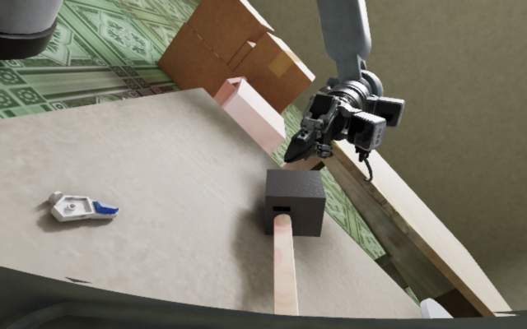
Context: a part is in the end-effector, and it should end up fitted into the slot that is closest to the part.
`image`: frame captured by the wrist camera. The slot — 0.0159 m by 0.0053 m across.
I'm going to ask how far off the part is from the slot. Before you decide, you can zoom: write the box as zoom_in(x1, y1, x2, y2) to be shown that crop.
zoom_in(230, 170, 330, 270)
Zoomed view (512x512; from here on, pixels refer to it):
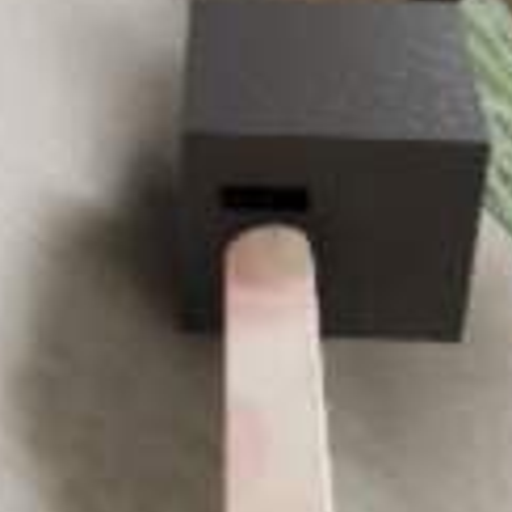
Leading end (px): (268, 233)
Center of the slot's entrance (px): (264, 198)
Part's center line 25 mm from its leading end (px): (271, 337)
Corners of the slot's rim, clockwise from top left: (219, 185), (310, 188), (308, 212), (218, 209)
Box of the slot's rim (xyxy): [218, 185, 310, 212]
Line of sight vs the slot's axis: 39 deg
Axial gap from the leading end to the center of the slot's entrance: 7.2 mm
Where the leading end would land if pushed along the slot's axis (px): (267, 206)
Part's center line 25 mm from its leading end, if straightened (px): (270, 341)
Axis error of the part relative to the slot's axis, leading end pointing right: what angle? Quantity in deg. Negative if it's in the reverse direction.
0
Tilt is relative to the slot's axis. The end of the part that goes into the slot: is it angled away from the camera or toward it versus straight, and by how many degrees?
Away from the camera, 2°
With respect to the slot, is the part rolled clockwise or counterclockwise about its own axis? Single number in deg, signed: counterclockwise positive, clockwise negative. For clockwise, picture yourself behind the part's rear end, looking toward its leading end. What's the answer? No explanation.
11
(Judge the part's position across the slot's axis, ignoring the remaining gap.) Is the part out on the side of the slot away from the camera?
Yes
